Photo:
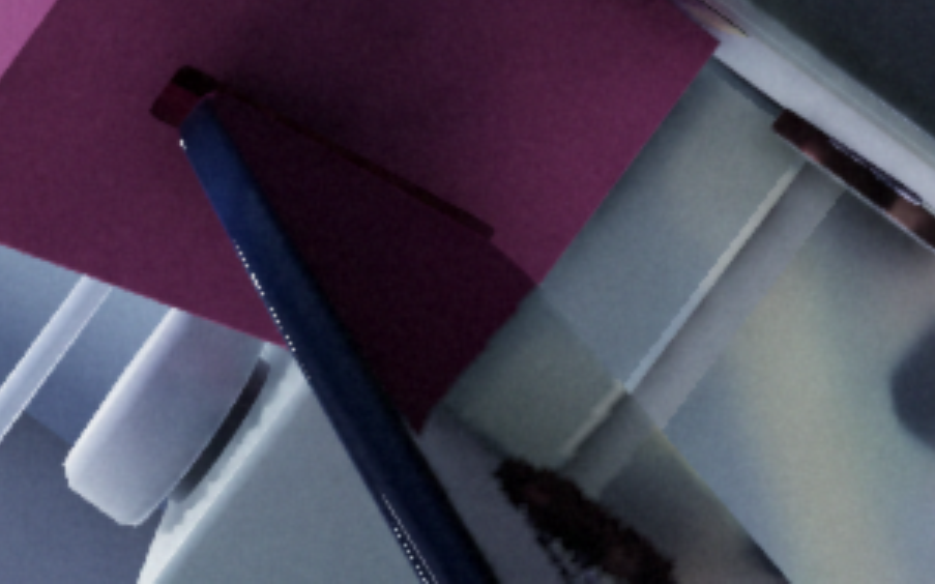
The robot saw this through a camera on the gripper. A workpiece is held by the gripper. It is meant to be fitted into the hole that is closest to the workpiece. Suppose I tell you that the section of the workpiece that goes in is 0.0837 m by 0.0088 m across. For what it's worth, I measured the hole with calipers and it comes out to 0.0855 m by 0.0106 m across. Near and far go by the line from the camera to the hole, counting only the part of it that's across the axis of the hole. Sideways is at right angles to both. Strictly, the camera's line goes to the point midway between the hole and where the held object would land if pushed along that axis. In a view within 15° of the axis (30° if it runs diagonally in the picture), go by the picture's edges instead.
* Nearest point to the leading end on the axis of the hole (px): (349, 186)
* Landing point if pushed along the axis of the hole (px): (343, 177)
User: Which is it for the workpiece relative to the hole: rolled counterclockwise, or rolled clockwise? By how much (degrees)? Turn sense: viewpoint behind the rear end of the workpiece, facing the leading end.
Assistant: Clockwise, 0.2 deg
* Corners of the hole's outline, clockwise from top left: (183, 61), (497, 228), (467, 269), (145, 114)
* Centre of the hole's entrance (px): (342, 178)
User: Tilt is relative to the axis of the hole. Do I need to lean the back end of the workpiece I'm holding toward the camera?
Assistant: No.
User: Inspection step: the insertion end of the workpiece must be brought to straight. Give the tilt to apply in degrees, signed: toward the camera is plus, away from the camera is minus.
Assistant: 4.1°
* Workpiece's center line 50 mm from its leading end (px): (481, 361)
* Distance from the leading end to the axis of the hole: 0.3 mm
